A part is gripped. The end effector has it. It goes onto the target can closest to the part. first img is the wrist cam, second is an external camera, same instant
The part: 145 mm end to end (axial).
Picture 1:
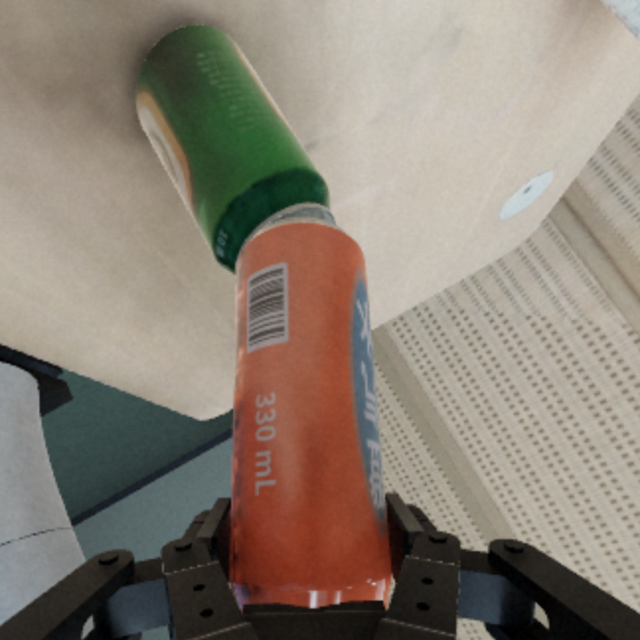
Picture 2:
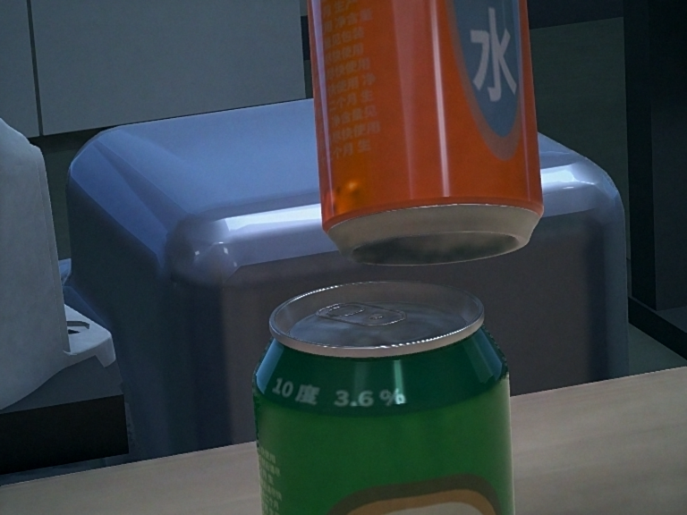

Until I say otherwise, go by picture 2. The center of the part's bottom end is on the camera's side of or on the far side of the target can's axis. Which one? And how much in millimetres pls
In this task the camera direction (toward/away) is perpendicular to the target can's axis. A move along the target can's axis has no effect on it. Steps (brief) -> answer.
Picture 2: leading end at [435, 248], target can at [376, 312]
Picture 1: leading end at [300, 257], target can at [287, 254]
Let g be the gap along the axis, d the offset away from picture 2's camera, and s the offset to the right in picture 2
s ≈ 15.9 mm
In picture 2 it looks 15.2 mm out along the axis: 0.95 g + 0.31 d = 15.2
In picture 1 it looks 3.9 mm across the axis (right is positive): -0.88 d + 0.47 s = 3.9
Solving: g = 14.7 mm, d = 4.1 mm
Answer: 4.1 mm to the far side
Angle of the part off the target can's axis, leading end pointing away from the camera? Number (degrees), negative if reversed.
-27
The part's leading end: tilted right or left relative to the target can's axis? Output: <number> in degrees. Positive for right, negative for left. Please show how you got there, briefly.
Leading end at [435, 248]
50 mm back along its center line: [420, 58]
If it were straight, that would be at [425, 57]
The difference has a component of 3.3 px left
At about 3.95 px/mm, that's 3.3 / 3.95 = 0.8 mm
Its back end leans asin(0.8 / 50) = 1° that way, so its leading end points right
Answer: 1
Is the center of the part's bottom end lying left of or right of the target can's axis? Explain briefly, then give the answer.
Leading end at [435, 248], target can at [376, 312]
Gap along the axis ≈ 14.8 mm
Pushed straight on, it lands at [437, 304]
Its miss has a component of 62.1 px right
Scale that way ≈ 3.92 px/mm
Offset = 62.1 / 3.92 = 15.8 mm
Answer: right
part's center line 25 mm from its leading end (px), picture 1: [302, 306]
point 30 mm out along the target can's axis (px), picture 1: [316, 302]
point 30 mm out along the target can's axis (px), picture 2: [369, 199]
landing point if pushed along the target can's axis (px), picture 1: [285, 232]
